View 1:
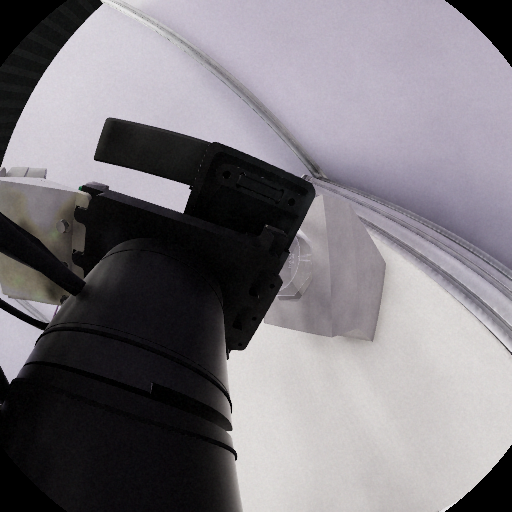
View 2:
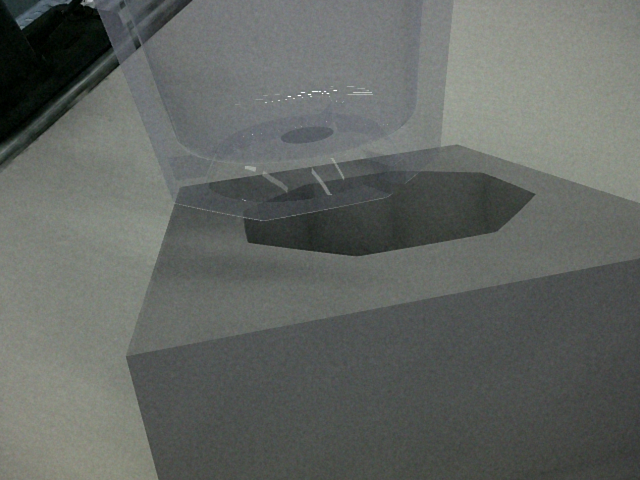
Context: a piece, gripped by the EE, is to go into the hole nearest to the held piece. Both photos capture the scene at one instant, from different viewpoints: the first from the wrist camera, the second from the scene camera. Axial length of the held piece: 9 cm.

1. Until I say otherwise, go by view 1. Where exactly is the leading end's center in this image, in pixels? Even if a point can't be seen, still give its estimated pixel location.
[287, 261]
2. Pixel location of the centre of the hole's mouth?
[286, 266]
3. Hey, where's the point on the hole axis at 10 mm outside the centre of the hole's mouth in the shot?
[278, 266]
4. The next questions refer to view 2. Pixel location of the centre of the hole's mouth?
[379, 203]
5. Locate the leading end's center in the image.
[301, 161]
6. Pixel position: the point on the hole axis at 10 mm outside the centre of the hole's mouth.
[376, 165]
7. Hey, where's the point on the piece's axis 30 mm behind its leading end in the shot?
[283, 32]
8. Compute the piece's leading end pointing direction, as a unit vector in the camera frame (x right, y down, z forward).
[0.12, 0.88, 0.46]
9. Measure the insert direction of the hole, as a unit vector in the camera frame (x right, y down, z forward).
[0.12, 0.94, 0.32]
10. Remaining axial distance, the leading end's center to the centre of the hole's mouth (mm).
14.2 mm
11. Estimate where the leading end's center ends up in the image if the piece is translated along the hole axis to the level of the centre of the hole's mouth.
[309, 217]
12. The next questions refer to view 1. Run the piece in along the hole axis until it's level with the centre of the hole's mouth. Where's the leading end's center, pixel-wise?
[299, 262]
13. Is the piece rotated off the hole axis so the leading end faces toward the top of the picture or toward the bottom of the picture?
down
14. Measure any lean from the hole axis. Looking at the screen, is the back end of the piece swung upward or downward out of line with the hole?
upward
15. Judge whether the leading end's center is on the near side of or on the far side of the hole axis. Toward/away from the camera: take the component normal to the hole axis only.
near side
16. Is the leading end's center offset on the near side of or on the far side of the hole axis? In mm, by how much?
near side, 18.8 mm
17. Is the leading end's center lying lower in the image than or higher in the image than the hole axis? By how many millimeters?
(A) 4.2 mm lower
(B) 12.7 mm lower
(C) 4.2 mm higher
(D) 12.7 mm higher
C
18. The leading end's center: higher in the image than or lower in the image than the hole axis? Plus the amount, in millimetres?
higher, 4.2 mm
